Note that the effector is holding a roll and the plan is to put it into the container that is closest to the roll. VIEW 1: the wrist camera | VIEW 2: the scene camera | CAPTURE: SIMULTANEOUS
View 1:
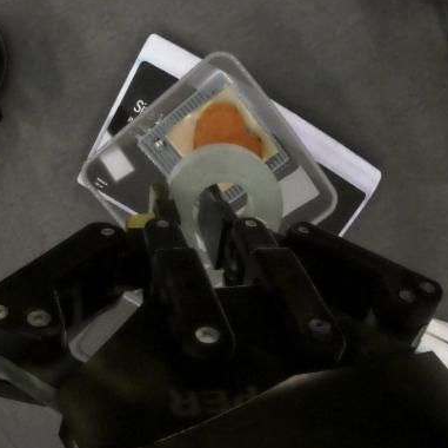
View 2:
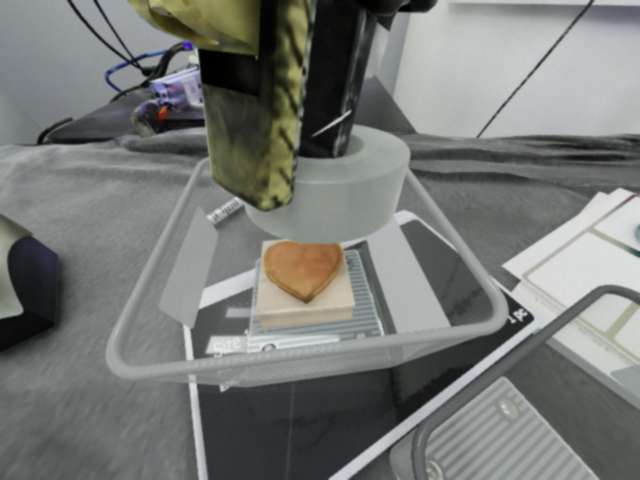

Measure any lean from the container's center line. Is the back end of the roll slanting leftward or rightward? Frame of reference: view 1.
It slants rightward.
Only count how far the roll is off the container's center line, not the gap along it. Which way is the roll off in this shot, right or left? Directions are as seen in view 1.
It's off to the right.
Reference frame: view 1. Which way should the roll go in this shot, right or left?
It should go left.
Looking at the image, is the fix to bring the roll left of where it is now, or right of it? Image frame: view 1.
The fix is to bring it left.
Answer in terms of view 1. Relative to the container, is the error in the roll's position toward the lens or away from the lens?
Away from the lens
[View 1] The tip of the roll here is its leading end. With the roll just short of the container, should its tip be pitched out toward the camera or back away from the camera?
Out toward the camera
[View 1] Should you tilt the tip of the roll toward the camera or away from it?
toward
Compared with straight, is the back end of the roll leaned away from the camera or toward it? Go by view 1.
Toward the camera
